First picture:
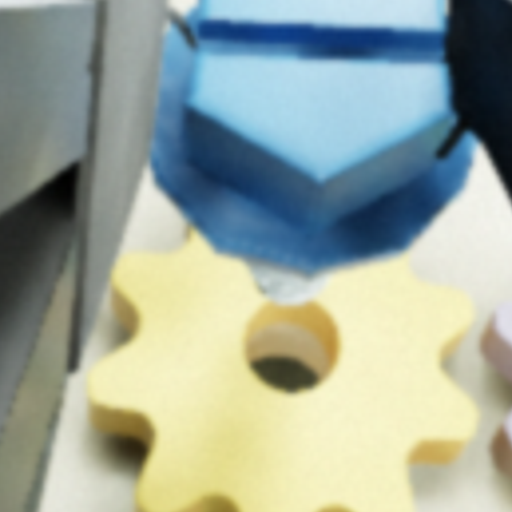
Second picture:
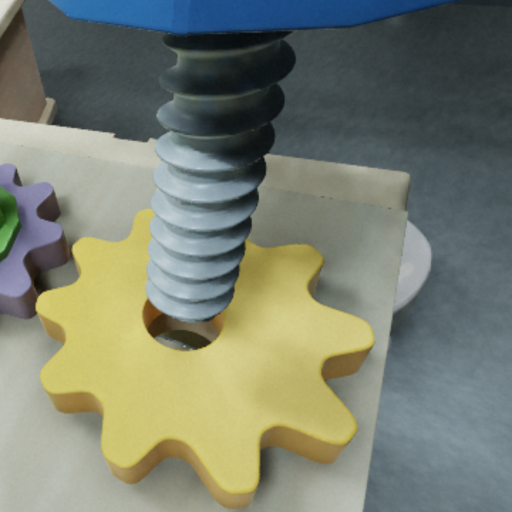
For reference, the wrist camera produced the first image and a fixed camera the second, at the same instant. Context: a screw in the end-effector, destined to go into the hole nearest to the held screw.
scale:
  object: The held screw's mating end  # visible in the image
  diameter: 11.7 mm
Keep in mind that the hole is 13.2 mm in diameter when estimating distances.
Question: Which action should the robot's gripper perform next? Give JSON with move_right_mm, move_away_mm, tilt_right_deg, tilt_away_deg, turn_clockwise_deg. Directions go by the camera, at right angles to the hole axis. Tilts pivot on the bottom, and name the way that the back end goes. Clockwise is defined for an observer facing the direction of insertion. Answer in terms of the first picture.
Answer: {"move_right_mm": 2.9, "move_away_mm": -3.7, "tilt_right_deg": 2, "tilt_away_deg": 9, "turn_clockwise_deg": 0}
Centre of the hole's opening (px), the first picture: [292, 342]
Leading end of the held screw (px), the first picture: [292, 266]
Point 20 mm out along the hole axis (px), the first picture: [313, 272]
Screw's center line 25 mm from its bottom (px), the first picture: [304, 190]
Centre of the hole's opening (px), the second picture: [181, 315]
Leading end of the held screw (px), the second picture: [184, 296]
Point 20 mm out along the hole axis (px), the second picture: [179, 241]
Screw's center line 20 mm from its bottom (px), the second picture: [201, 187]
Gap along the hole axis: 13.0 mm
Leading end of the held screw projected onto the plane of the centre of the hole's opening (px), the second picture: [185, 339]
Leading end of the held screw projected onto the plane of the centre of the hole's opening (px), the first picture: [279, 311]
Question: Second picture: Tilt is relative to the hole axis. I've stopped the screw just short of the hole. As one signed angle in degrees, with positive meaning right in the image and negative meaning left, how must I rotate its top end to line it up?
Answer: -6°
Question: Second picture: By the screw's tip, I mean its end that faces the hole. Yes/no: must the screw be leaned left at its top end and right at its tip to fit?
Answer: yes
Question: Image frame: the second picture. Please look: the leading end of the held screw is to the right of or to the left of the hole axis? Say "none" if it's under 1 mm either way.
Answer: none
